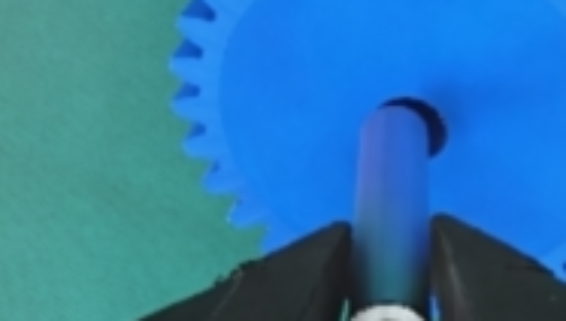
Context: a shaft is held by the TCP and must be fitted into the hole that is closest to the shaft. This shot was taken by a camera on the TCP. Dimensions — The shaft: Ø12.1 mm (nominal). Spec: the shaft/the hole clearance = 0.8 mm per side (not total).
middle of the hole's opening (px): [409, 130]
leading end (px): [394, 133]
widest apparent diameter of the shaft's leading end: 67 px
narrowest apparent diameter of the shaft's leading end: 56 px
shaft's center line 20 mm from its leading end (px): [392, 197]
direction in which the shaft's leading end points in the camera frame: [0.06, -0.53, 0.84]
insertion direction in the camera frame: [0.25, -0.56, 0.79]
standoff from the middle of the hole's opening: 9.3 mm
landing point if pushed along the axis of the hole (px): [404, 106]

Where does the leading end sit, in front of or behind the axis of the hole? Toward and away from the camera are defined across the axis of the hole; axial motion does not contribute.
in front

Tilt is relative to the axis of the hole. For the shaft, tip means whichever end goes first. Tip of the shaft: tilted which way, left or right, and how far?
9.8° to the left

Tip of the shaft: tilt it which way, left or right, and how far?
9.8° to the right

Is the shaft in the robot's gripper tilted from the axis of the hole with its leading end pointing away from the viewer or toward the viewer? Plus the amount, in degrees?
away, 5.5 degrees

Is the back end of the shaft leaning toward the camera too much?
Yes
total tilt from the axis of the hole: 11.2 degrees
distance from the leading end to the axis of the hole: 5.5 mm
